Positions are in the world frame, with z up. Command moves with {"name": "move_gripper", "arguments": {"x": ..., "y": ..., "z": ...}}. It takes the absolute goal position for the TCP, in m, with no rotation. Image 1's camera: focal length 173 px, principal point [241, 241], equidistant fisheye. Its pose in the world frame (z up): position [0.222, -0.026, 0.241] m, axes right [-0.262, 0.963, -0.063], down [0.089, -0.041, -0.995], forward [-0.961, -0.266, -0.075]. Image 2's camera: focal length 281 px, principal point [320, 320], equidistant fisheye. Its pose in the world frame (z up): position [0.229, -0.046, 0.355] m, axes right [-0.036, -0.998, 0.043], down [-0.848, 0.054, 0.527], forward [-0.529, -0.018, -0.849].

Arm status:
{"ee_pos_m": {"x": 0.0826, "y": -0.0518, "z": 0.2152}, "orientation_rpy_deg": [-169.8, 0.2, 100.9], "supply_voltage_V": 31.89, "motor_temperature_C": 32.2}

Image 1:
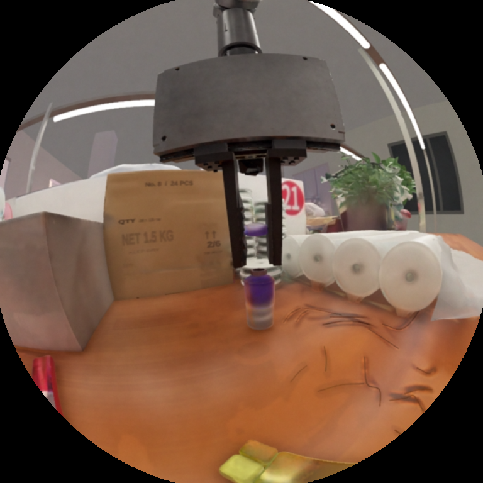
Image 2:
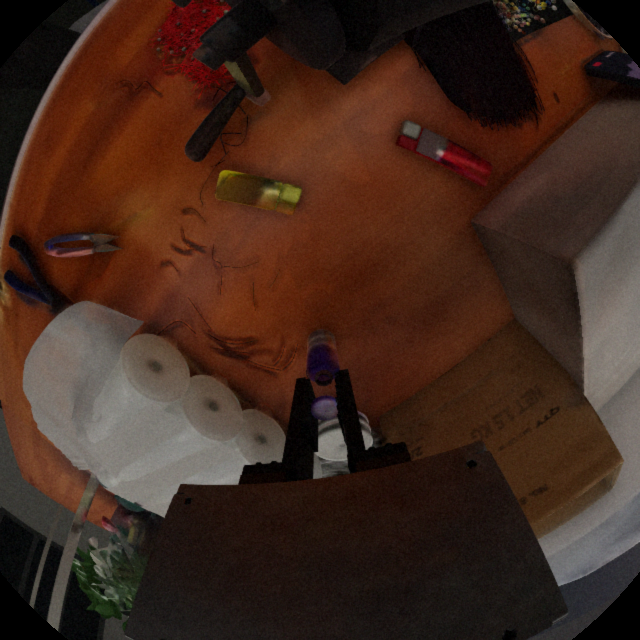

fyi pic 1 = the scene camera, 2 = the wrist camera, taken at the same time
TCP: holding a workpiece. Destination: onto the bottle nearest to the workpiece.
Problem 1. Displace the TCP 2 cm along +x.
{"name": "move_gripper", "arguments": {"x": 0.1026, "y": -0.0518, "z": 0.2152}}
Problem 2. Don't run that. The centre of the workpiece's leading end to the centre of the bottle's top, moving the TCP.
{"name": "move_gripper", "arguments": {"x": 0.0761, "y": -0.0523, "z": 0.1855}}
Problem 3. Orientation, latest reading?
[-169.8, 0.2, 100.9]
